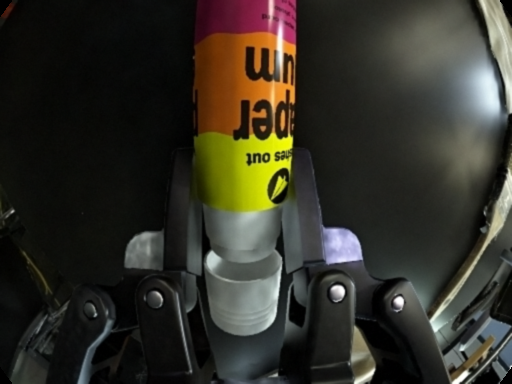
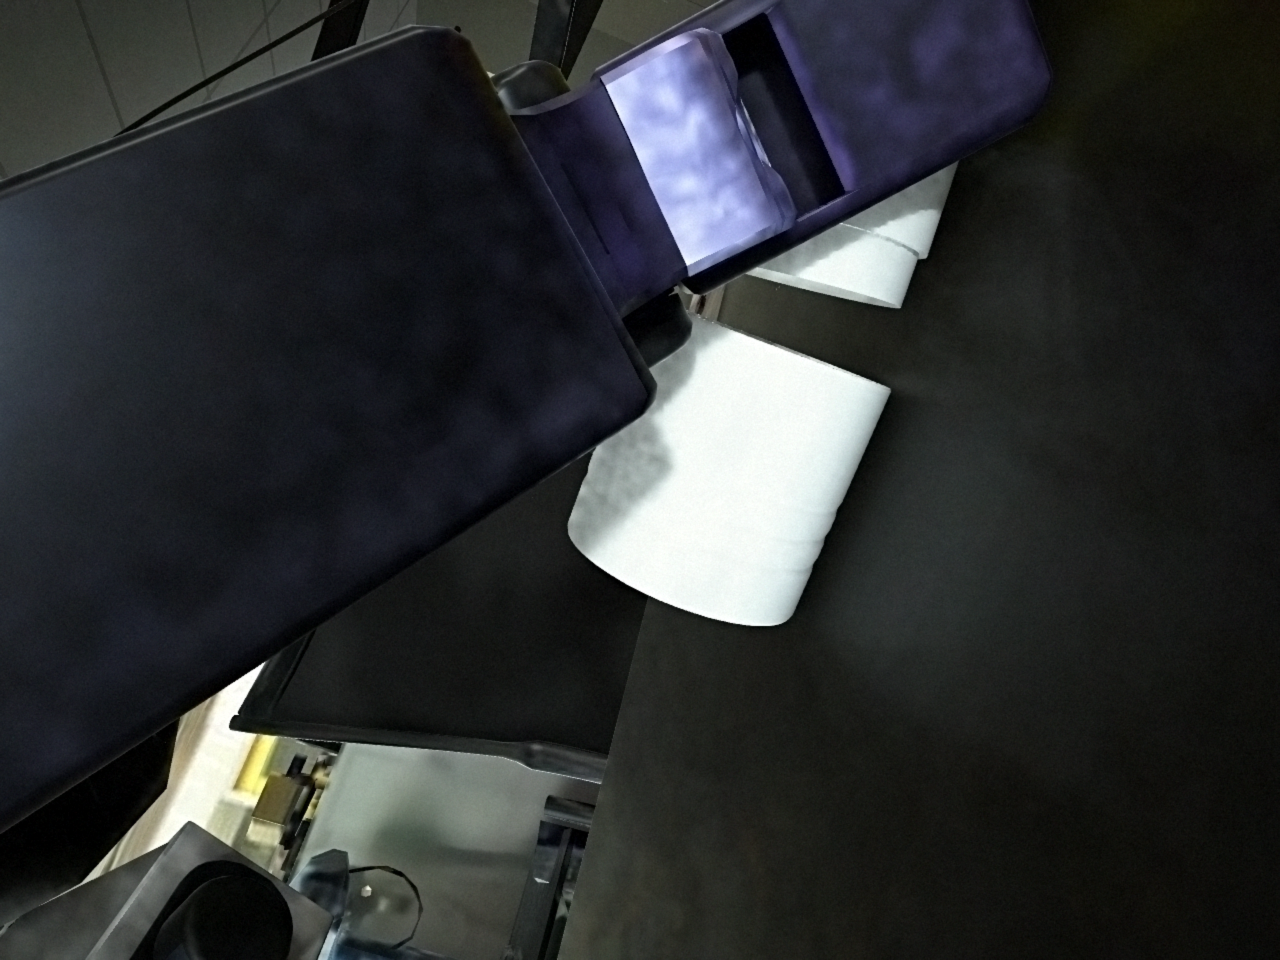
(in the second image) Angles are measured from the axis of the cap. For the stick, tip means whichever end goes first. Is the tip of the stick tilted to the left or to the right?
The tip is tilted to the right.
